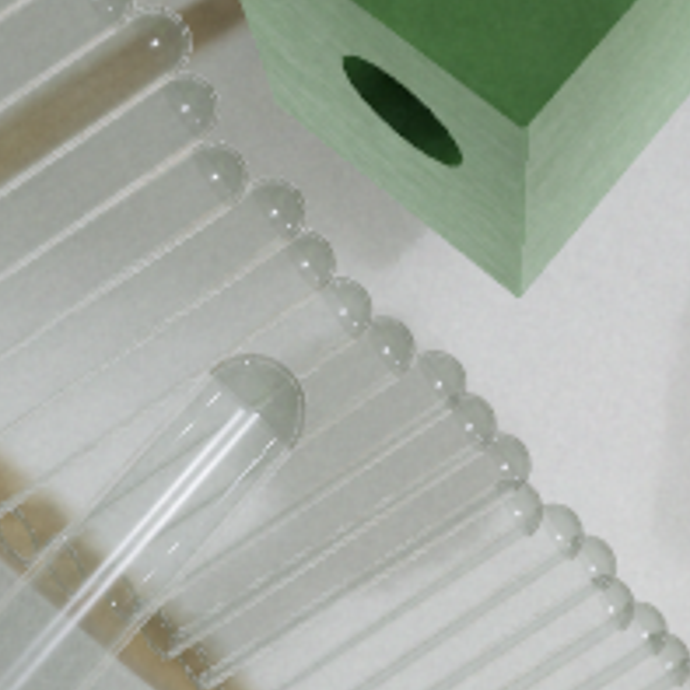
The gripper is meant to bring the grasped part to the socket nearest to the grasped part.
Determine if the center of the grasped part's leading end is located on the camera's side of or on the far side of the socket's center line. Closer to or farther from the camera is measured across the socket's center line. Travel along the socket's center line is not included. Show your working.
Leading end at (289, 367), socket at (401, 111)
Gap along the axis ≈ 28.5 mm
Pushed straight in, it lands at (474, 156)
Its miss has a component of 15.1 px towards the camera
Scale that way ≈ 2.42 px/mm
Offset = 15.1 / 2.42 = 6.2 mm
Answer: camera's side
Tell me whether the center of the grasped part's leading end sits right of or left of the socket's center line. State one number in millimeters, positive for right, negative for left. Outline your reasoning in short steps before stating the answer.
Leading end at (289, 367), socket at (401, 111)
Gap along the axis ≈ 28.5 mm
Pushed straight in, it lands at (474, 156)
Its miss has a component of 84.0 px right
Scale that way ≈ 9.47 px/mm
Offset = 84.0 / 9.47 = 8.9 mm
Answer: +8.9
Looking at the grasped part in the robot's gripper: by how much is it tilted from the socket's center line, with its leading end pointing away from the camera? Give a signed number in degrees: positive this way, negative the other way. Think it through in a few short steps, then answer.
If it were straight, the grasped part would be seen about 85° from end-on
It's seen about 85° from end-on
Its back end leans 85 - 85 = 0°
Answer: 0
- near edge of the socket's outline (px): (414, 94)
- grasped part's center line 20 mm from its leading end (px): (145, 529)
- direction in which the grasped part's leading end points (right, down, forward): [0.66, -0.69, 0.31]
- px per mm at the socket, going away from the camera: 2.3
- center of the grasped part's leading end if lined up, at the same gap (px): (220, 310)
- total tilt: 0 degrees
